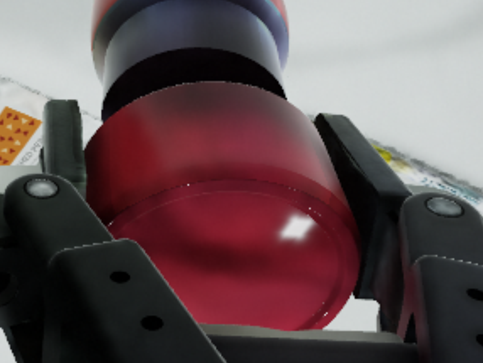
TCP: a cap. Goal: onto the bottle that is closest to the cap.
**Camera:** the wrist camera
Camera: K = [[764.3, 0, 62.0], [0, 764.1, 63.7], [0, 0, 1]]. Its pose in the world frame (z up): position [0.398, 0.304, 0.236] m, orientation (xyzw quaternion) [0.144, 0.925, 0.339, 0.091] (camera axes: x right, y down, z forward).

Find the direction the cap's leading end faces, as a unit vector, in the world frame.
[0.08, 0.13, -0.99]
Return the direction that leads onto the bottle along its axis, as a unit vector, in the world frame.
[0.00, 0.00, -1.00]
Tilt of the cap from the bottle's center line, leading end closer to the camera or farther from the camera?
Farther
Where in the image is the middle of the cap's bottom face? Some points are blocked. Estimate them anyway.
(199, 181)
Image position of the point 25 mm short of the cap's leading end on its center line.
(214, 273)
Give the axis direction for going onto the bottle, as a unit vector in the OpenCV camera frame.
[0.07, -0.65, 0.75]
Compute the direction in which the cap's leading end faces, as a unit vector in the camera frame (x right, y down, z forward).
[0.04, -0.54, 0.84]
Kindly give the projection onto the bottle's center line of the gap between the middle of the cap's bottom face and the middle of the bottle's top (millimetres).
18 mm
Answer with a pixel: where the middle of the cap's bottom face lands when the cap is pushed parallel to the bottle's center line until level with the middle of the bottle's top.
(193, 118)
